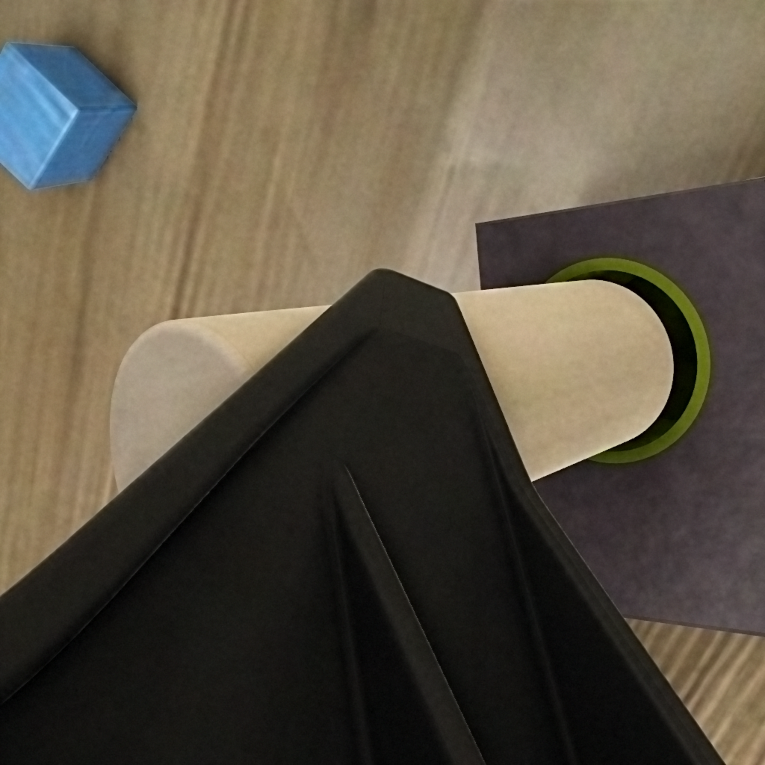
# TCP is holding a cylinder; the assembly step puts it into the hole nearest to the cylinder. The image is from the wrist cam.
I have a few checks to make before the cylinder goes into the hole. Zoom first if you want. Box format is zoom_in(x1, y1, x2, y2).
zoom_in(465, 210, 765, 510)
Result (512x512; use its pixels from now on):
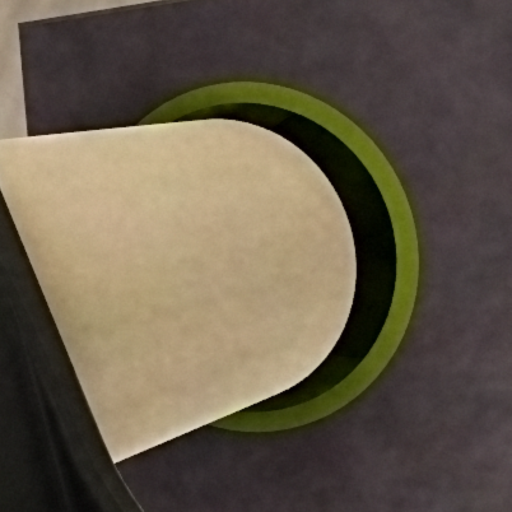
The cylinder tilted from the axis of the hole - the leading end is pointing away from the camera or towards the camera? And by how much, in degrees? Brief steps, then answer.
If it were straight, the cylinder would be seen about 22° from end-on
It's seen about 28° from end-on
Its back end leans 28 - 22 = 6° away from the camera, so its leading end points towards the camera
Answer: towards, 6°
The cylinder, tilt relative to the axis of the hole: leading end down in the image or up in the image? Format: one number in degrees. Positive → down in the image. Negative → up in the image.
0
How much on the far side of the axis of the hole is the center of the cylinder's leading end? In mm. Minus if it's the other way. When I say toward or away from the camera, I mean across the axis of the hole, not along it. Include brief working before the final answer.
Leading end at [222, 260], hole at [238, 259]
Gap along the axis ≈ 4.1 mm
Pushed straight in, it lands at [236, 257]
Its miss has a component of 1.4 px away from the camera
Scale that way ≈ 8.92 px/mm
Offset = 1.4 / 8.92 = 0.2 mm
Answer: 0.2
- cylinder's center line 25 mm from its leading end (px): [95, 294]
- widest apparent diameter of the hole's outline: 311 px
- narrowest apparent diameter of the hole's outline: 293 px
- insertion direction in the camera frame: [0.58, -0.12, 0.81]
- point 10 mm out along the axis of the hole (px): [202, 268]
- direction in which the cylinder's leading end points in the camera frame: [0.66, -0.14, 0.74]
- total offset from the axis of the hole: 0.3 mm
